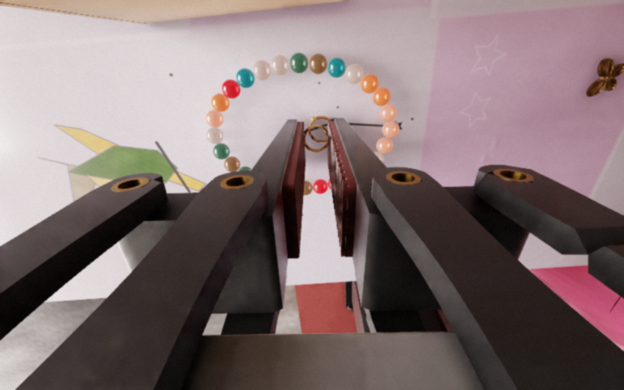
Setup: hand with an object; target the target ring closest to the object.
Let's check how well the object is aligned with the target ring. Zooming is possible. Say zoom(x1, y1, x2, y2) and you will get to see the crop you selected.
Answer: zoom(280, 80, 380, 180)
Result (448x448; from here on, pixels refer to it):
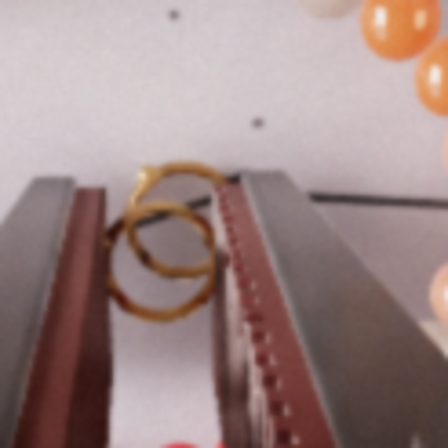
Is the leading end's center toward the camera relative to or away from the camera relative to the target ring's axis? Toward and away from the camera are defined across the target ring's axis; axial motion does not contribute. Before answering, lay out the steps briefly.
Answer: Leading end at (164, 258), target ring at (181, 220)
Gap along the axis ≈ 3.5 mm
Pushed straight on, it lands at (163, 249)
Its miss has a component of 25.7 px away from the camera
Scale that way ≈ 9.34 px/mm
Offset = 25.7 / 9.34 = 2.8 mm
So: away
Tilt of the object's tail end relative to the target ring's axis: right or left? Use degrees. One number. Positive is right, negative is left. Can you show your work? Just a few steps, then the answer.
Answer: Leading end at (164, 258)
10 mm back along its center line: (165, 285)
If it were straight, that would be at (166, 288)
The difference has a component of 0.7 px left
At about 10.46 px/mm, that's 0.7 / 10.46 = 0.1 mm
Its tail end leans asin(0.1 / 10) = 1° that way, so its leading end points right
So: -1
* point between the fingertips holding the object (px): (161, 290)
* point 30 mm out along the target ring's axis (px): (195, 314)
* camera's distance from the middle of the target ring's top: 12.7 cm
